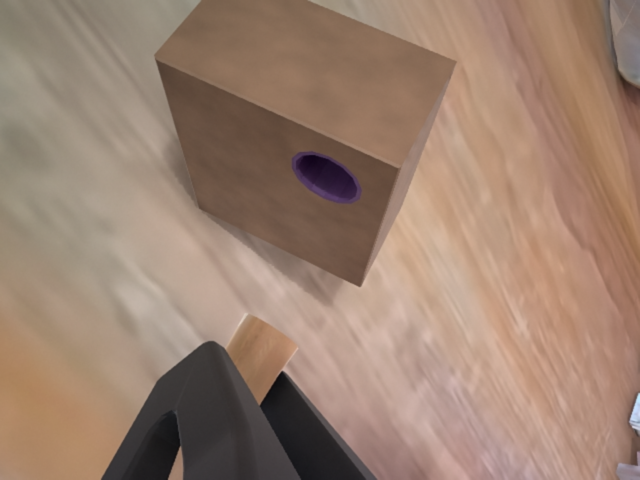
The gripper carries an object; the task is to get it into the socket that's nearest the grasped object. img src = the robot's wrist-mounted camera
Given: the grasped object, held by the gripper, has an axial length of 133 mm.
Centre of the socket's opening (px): [325, 178]
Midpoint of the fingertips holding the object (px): [223, 375]
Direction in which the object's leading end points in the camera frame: [0.53, -0.80, 0.29]
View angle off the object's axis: 83°
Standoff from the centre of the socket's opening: 34.3 mm
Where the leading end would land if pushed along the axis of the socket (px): [350, 192]
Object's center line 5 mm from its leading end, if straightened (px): [258, 354]
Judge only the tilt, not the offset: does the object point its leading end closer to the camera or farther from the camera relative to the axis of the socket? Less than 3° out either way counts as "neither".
Closer
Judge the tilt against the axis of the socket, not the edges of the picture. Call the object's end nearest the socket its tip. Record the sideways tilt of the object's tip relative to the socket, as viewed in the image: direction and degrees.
Right, 3°
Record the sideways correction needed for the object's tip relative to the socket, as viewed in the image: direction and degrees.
Left, 3°
